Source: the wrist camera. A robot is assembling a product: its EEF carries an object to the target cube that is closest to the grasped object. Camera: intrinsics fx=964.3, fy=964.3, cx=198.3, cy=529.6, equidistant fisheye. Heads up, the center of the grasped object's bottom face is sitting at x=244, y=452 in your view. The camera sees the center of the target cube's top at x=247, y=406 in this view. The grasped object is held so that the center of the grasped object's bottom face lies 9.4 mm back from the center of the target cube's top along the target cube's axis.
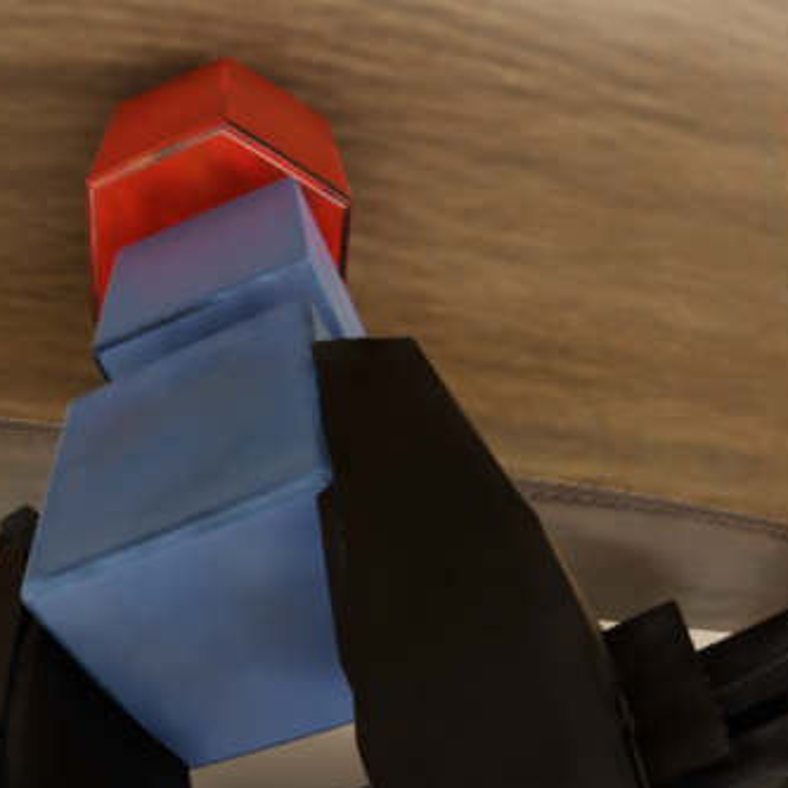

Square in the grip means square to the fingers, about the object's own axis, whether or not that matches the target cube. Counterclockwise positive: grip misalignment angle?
-7.1°
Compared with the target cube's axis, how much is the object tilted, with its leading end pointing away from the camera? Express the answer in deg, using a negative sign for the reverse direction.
-0.6
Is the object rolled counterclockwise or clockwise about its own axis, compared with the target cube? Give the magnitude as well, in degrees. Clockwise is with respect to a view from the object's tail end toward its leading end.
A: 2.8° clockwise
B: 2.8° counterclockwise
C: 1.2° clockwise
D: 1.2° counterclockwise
B
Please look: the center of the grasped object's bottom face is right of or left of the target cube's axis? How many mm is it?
0 mm
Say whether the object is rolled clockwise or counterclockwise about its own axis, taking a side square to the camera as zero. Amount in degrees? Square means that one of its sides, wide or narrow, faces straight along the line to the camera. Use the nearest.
Counterclockwise, 27.3°
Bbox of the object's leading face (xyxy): [61, 292, 414, 581]
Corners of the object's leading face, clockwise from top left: x=61, y=404, x=307, y=292, x=414, y=499, x=192, y=581
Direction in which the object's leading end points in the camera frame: [0.04, -0.65, 0.76]
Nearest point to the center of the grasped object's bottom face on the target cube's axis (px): x=248, y=452
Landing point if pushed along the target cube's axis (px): x=243, y=407
